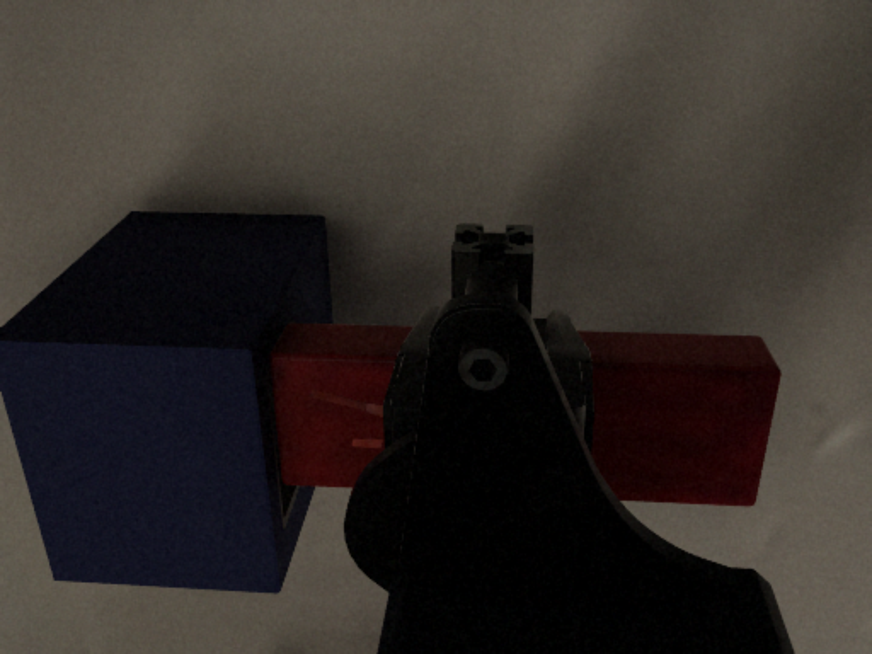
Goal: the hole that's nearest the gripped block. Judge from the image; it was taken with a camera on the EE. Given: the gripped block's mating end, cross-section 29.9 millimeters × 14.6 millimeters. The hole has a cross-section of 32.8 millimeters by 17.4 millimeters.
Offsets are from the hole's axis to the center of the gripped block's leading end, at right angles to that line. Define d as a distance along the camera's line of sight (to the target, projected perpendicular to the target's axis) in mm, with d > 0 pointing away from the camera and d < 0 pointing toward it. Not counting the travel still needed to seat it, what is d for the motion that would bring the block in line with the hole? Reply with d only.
8

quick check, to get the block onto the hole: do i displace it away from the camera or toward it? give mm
away from the camera, 8 mm

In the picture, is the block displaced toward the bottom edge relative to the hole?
No

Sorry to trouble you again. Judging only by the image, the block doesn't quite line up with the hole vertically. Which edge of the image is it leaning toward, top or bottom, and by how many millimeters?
Top, 5 mm

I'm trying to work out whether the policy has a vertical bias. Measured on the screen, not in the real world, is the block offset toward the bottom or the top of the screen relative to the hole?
Top
